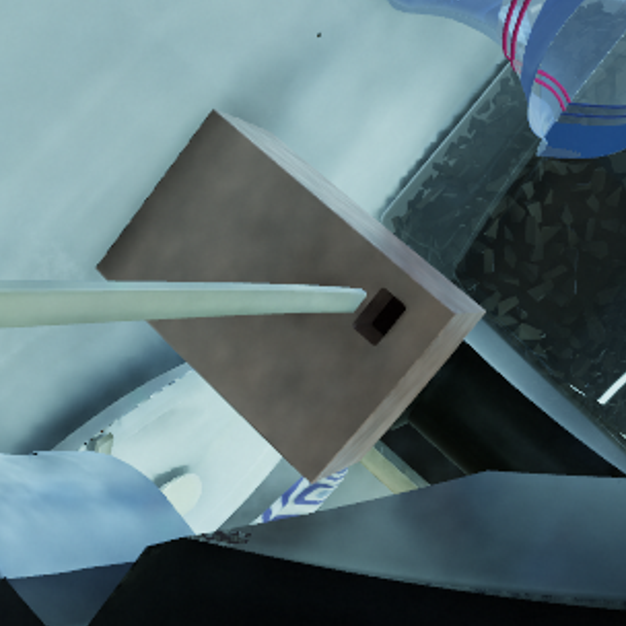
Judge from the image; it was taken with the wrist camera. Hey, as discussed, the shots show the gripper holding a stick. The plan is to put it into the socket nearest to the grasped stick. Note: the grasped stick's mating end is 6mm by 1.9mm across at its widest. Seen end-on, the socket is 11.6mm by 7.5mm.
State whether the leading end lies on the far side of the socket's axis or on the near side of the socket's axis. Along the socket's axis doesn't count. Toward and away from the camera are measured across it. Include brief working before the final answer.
Leading end at (357, 300), socket at (379, 316)
Gap along the axis ≈ 4.1 mm
Pushed straight in, it lands at (363, 300)
Its miss has a component of 15.4 px to the far side
Scale that way ≈ 4.29 px/mm
Offset = 15.4 / 4.29 = 3.6 mm
So: Far side

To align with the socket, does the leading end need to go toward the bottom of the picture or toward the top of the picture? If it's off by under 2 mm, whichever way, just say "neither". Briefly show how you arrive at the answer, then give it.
Leading end at (357, 300), socket at (379, 316)
Gap along the axis ≈ 4.1 mm
Pushed straight in, it lands at (363, 300)
Its miss has a component of 16.9 px toward the top of the picture
Scale that way ≈ 4.47 px/mm
Offset = 16.9 / 4.47 = 3.8 mm
So: Down

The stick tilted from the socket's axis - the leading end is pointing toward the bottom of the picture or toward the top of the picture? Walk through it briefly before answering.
Leading end at (357, 300)
50 mm back along its center line: (268, 309)
If it were straight, that would be at (266, 300)
The difference has a component of 8.9 px toward the bottom of the picture
At about 5.79 px/mm, that's 8.9 / 5.79 = 1.5 mm
Its tail end leans asin(1.5 / 50) = 2° that way, so its leading end points toward the top of the picture
So: Up

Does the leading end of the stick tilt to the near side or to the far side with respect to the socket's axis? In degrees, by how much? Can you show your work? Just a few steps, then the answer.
If it were straight, the stick would be seen about 18° from end-on
It's seen about 18° from end-on
Its tail end leans 18 - 18 = 0°
So: 0 degrees
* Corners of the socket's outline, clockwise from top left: (382, 286), (407, 307), (375, 347), (350, 325)
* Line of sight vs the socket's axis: 17 degrees
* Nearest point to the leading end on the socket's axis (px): (373, 317)
